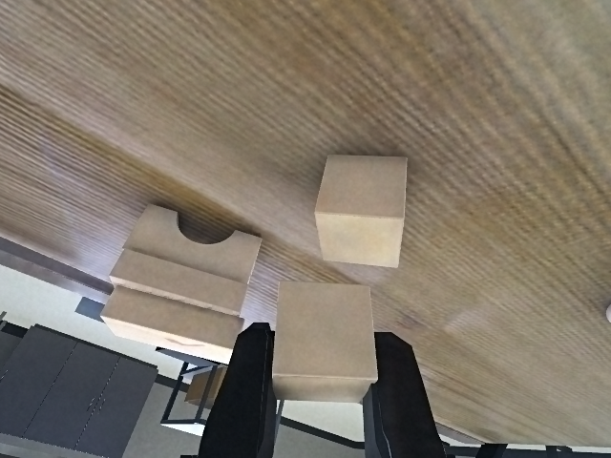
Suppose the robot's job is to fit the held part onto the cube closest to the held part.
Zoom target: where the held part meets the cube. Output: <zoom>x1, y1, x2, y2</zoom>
<zoom>240, 120, 490, 370</zoom>
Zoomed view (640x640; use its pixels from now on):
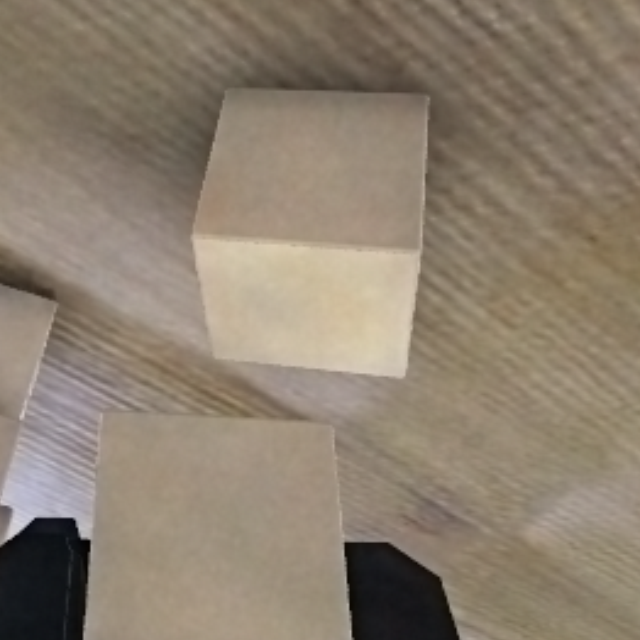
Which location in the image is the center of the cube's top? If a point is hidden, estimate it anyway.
[304, 313]
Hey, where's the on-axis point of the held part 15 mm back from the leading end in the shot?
[206, 570]
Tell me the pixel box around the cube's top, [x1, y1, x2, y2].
[188, 237, 423, 379]
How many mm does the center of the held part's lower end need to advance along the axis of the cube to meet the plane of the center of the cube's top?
20.6 mm
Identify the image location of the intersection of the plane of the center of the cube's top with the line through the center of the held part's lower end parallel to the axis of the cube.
[229, 337]
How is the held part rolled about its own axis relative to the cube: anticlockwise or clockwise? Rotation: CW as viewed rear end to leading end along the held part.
clockwise
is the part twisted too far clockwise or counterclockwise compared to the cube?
clockwise
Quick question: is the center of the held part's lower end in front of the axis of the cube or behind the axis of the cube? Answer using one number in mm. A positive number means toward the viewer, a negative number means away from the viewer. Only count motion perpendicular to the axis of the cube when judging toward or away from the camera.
-9.4
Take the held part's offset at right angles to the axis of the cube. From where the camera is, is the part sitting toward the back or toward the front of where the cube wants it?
back
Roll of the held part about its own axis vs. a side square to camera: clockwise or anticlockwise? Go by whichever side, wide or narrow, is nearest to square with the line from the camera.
clockwise
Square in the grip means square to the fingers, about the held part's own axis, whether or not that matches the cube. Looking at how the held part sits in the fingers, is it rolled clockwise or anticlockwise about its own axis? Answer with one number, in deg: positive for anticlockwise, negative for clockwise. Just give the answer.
-4.9
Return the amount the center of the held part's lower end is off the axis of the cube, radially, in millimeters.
13.8
